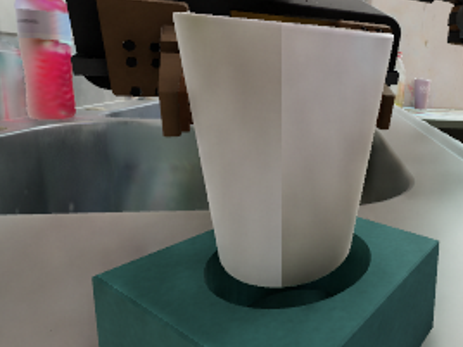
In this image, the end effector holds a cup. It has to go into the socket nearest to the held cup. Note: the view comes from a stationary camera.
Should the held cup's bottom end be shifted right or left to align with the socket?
right
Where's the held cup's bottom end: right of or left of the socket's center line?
left
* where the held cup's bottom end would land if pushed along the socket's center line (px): (288,257)
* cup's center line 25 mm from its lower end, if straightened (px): (288,177)
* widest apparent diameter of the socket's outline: 168 px
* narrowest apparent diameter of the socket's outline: 84 px
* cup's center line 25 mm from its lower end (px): (289,180)
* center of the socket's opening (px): (292,256)
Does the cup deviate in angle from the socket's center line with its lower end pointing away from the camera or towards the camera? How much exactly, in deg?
6° away
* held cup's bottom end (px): (288,245)
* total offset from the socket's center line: 2 mm
